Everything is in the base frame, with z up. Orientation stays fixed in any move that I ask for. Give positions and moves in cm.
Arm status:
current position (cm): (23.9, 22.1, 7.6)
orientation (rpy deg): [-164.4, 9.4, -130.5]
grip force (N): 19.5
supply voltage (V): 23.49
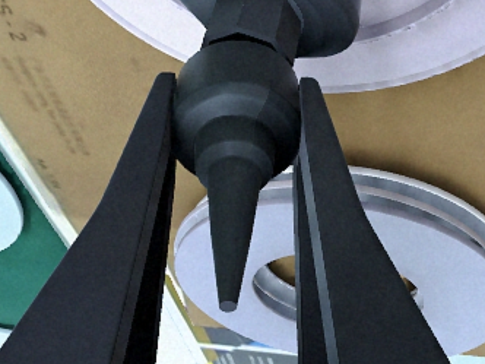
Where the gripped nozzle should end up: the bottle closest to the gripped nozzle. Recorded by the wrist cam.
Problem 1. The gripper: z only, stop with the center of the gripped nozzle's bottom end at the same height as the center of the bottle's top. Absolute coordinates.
(23.9, 22.1, 7.2)
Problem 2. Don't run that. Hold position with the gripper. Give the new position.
(23.9, 22.1, 7.6)
